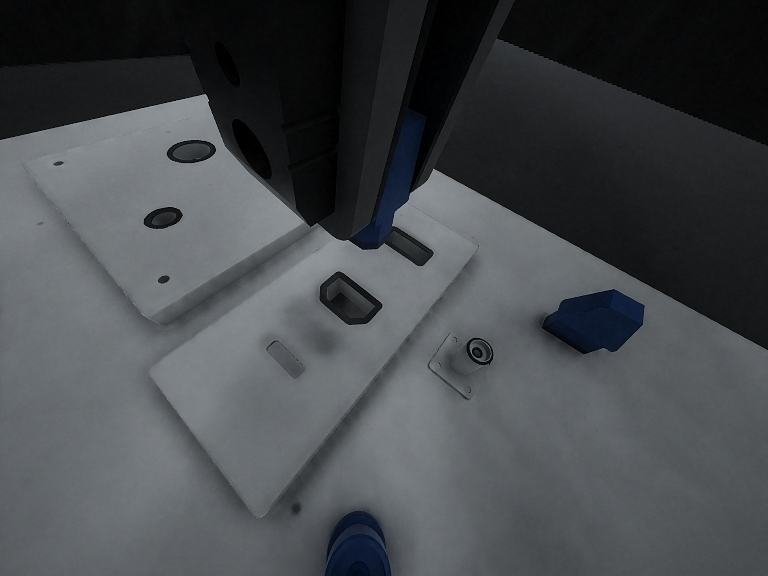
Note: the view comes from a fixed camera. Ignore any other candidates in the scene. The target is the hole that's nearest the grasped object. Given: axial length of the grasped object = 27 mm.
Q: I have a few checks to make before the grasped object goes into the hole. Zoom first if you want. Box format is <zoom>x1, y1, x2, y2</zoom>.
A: <zoom>250, 200, 410, 360</zoom>
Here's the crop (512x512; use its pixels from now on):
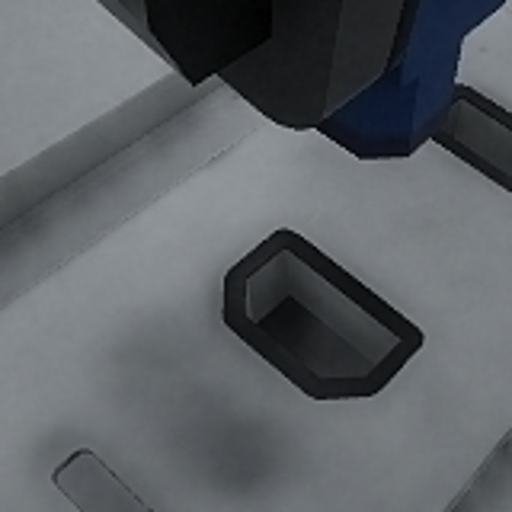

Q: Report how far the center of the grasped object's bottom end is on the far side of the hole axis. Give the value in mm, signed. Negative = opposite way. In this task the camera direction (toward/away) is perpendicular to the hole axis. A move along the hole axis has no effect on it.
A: 3.1
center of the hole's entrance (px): (312, 317)
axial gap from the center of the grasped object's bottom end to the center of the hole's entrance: 31.5 mm
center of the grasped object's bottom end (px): (331, 92)
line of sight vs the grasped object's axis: 47 degrees
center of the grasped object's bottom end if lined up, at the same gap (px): (305, 120)

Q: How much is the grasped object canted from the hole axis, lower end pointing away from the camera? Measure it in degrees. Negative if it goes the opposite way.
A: -1
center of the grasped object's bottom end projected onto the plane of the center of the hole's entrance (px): (330, 293)
